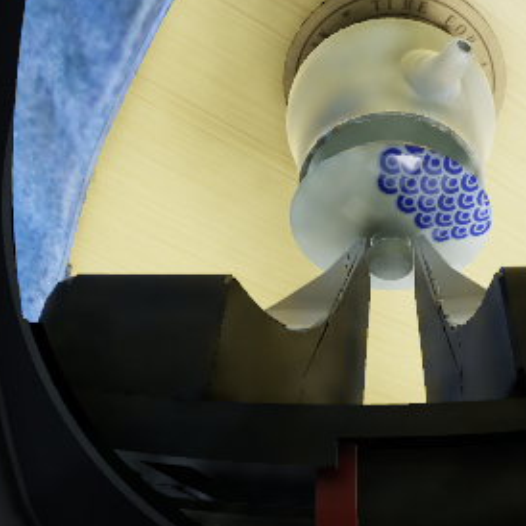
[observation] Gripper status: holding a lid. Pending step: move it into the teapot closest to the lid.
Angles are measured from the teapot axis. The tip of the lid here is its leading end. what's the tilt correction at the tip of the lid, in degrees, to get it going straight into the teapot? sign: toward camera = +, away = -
-5.2°

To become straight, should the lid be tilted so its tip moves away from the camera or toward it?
It should be tilted so its tip moves away from the camera.

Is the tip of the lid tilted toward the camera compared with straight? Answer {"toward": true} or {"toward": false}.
{"toward": true}
